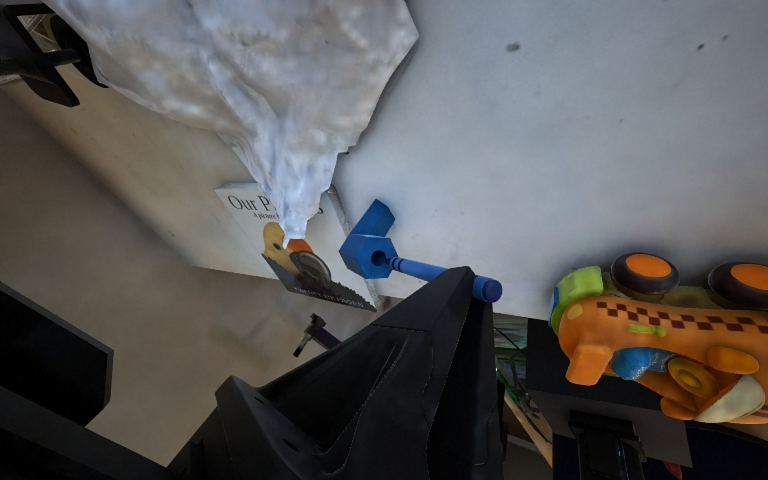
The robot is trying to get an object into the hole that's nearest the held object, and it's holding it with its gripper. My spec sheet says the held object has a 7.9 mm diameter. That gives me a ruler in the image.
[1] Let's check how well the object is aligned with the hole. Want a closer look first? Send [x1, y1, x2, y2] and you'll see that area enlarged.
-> [340, 210, 440, 310]
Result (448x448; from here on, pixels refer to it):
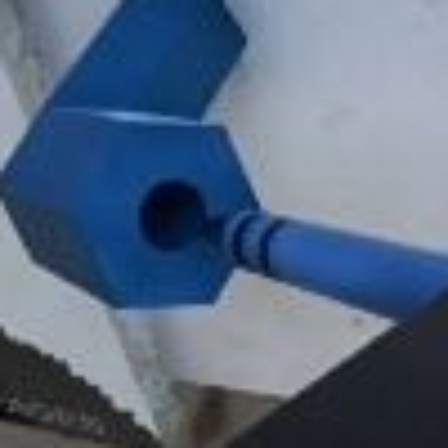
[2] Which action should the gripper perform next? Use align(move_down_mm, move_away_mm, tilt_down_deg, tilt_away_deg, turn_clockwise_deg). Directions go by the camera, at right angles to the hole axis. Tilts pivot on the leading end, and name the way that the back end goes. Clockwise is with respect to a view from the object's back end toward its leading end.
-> align(-0.1, -5.8, 1, 3, 0)
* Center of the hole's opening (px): (173, 216)
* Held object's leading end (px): (210, 228)
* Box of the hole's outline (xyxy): [139, 179, 205, 252]
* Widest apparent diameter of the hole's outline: 73 px
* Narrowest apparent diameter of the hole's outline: 65 px
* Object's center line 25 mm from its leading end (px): (295, 252)
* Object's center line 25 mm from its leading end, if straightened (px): (304, 259)
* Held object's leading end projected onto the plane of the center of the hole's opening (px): (208, 227)
